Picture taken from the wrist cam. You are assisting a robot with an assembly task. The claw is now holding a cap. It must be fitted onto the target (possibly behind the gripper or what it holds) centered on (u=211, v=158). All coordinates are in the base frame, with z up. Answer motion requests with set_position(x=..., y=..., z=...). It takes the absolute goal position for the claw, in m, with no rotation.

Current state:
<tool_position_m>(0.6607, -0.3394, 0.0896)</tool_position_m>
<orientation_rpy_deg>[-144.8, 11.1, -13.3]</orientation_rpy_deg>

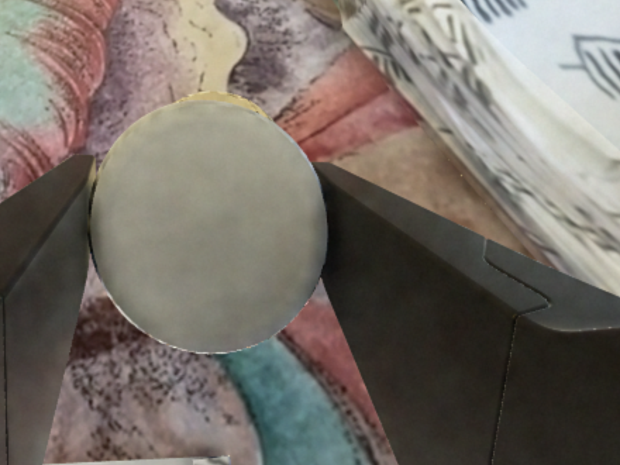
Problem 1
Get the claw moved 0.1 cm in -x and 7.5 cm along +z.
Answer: set_position(x=0.6597, y=-0.3394, z=0.1646)

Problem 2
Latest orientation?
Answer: [-144.8, 11.1, -13.3]
